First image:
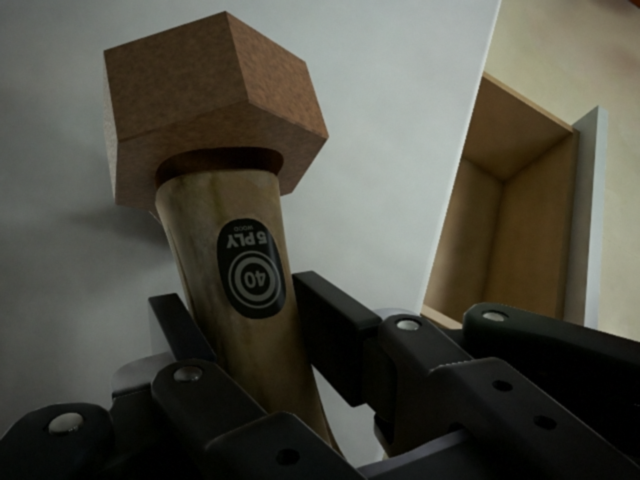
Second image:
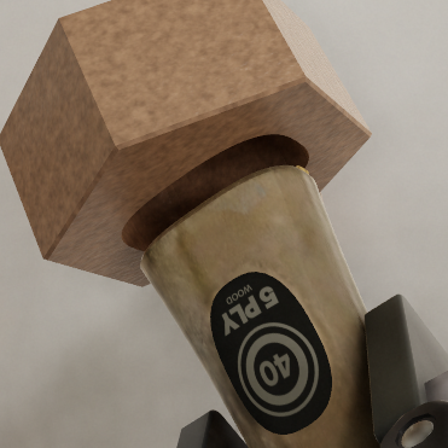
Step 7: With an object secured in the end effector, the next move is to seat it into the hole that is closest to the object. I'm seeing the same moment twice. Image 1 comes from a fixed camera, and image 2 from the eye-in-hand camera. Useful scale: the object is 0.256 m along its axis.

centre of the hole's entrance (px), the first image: [221, 172]
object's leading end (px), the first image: [217, 187]
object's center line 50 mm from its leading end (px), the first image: [254, 364]
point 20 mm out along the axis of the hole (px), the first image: [236, 237]
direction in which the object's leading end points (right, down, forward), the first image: [-0.25, -0.92, 0.30]
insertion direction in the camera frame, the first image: [-0.26, -0.91, 0.32]
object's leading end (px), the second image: [223, 217]
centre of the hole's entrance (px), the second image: [214, 196]
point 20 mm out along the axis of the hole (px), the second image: [261, 293]
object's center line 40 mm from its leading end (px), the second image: [323, 423]
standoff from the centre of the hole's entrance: 3 mm
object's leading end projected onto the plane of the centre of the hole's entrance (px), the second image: [217, 203]
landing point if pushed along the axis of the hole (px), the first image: [215, 177]
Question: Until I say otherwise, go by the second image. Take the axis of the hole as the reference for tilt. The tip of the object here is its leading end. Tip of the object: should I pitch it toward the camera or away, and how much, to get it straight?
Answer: Away, 2°
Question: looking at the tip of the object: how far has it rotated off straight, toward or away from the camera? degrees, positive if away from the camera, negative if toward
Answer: -2°
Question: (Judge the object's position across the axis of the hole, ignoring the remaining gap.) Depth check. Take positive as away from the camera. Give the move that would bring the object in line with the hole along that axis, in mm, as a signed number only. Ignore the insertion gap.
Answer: -3
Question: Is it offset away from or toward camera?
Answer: Away
